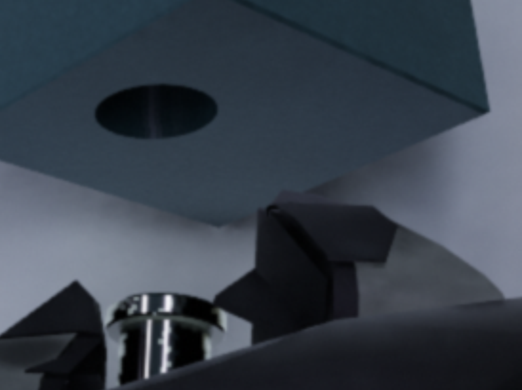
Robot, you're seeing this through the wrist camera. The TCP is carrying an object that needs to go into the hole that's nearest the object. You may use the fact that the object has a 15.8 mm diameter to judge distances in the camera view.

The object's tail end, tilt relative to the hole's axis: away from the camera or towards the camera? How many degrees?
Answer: towards, 1.4 degrees

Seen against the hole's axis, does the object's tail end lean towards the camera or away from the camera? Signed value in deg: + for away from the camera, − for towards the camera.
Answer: -1.4

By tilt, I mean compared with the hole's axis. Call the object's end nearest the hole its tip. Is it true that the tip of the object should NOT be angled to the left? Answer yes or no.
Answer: no

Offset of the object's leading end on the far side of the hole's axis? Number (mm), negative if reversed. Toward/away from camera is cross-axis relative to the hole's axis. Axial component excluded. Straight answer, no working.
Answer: -7.6

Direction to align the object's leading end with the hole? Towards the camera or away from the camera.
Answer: away

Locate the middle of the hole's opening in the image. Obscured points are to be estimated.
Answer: (156, 112)

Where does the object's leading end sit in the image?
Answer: (166, 312)

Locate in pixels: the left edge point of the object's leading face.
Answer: (106, 310)

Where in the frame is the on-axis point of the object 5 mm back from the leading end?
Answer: (164, 349)

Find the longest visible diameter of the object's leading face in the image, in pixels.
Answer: 121 px

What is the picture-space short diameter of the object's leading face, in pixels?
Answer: 41 px

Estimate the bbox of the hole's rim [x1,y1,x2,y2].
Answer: [95, 84, 217, 138]

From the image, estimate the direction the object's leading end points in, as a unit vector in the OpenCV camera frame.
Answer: [0.04, -0.87, 0.49]

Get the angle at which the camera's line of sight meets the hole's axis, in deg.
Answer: 63.9 degrees

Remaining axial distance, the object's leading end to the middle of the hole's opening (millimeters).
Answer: 33.0 mm

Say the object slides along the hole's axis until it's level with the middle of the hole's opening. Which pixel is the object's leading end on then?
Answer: (155, 89)

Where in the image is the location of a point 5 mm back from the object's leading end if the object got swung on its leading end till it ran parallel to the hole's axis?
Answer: (168, 349)
